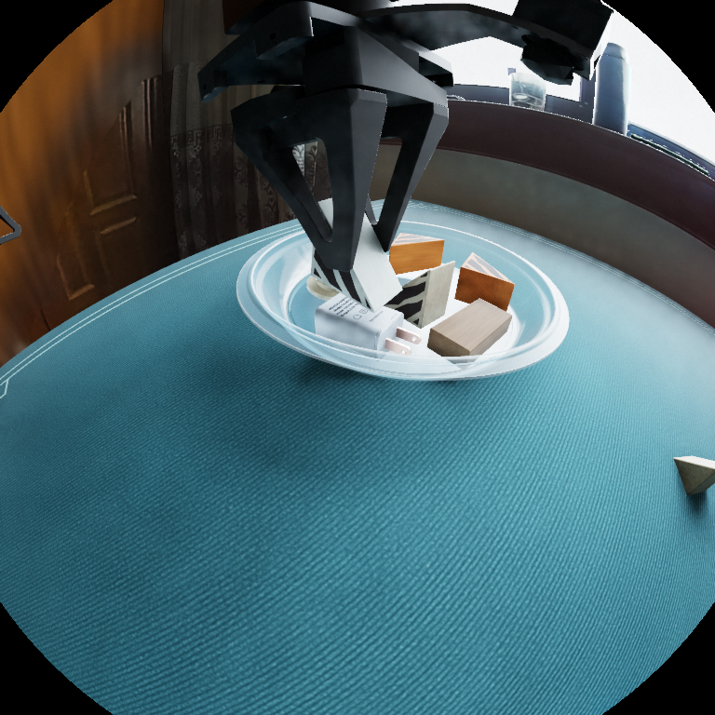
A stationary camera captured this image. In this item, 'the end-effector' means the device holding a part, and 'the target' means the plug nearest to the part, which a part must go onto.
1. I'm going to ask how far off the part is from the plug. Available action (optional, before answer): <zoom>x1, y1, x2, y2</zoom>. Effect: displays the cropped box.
<zoom>270, 160, 510, 400</zoom>
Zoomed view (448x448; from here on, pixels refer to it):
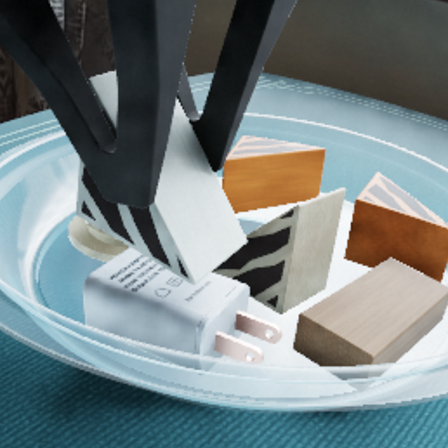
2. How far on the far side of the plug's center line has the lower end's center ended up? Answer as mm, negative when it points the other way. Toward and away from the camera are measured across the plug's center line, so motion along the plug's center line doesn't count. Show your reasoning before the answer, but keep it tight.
Lower end at (161, 228), plug at (166, 278)
Gap along the axis ≈ 17.2 mm
Pushed straight on, it lands at (161, 279)
Its miss has a component of 1.2 px closer to the camera
Scale that way ≈ 1.74 px/mm
Offset = 1.2 / 1.74 = 0.7 mm
Answer: -0.7
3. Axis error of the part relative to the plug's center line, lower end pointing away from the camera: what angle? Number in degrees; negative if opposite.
+10
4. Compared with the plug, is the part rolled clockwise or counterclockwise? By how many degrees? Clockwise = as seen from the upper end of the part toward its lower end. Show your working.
Across its lower end, its midline runs from (106, 197) to (222, 263)
Matched to the plug, that would run from (104, 198) to (224, 262)
So it's rolled about 3° clockwise
Answer: clockwise, 3 degrees
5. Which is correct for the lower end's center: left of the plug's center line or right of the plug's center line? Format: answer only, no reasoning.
left
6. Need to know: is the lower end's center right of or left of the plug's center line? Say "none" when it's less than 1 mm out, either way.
left
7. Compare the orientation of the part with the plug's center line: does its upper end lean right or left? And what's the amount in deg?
right, 9 degrees
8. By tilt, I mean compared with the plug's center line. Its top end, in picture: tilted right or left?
right
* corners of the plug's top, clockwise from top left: (83, 276), (133, 243), (250, 282), (207, 323)
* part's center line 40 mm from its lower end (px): (187, 99)
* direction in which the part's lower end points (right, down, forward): [-0.16, 0.63, 0.76]
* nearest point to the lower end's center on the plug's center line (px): (167, 227)
